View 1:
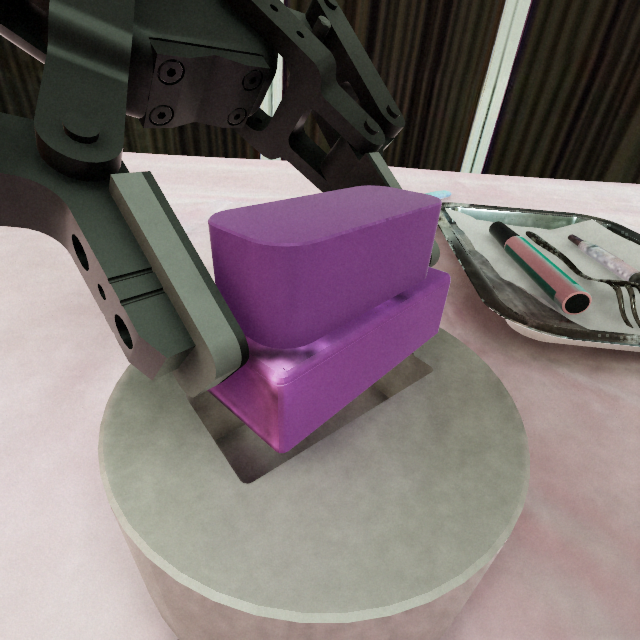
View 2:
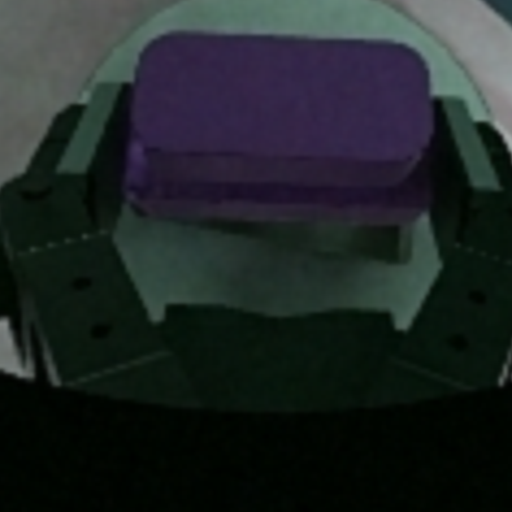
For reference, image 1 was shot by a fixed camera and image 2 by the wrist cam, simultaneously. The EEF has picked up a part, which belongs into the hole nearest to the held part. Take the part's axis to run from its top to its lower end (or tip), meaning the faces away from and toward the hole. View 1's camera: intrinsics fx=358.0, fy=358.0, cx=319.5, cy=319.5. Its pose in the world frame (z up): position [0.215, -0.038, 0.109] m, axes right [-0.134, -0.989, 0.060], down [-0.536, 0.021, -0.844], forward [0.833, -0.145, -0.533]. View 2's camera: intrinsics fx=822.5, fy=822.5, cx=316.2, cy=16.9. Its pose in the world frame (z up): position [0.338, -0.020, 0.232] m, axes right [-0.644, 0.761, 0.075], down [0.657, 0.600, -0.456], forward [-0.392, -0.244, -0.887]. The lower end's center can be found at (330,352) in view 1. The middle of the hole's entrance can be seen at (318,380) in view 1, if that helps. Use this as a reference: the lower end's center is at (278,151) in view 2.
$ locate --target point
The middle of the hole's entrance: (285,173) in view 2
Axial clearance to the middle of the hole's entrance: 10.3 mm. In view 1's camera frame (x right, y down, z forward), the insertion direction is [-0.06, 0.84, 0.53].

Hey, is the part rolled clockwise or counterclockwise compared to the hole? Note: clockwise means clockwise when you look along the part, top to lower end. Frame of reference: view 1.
counterclockwise
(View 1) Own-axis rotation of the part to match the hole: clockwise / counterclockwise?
clockwise
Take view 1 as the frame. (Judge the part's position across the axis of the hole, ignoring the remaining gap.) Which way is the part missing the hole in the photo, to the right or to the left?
It's missing it to the right.
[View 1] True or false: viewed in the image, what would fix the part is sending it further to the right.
False
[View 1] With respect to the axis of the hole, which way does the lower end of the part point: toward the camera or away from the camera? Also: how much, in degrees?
toward, 1 deg
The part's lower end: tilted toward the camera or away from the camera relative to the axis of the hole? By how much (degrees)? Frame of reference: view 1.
toward, 1 deg
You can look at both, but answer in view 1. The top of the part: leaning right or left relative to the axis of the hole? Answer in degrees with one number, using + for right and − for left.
-1
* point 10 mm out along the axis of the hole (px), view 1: (321,352)
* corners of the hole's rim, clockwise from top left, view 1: (183,393), (360,320), (435,369), (244,487)
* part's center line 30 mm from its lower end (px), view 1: (338,243)
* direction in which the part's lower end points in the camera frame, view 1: [-0.04, 0.86, 0.51]
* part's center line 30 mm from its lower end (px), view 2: (283,108)
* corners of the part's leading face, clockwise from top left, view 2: (147,81), (413,93), (417,225), (131,215)
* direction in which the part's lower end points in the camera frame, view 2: [-0.07, 0.43, 0.90]
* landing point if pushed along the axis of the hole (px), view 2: (277,165)
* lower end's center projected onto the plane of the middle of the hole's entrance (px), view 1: (328,380)
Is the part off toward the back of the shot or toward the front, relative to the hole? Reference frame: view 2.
Toward the back
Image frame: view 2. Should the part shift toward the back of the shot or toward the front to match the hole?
Toward the front
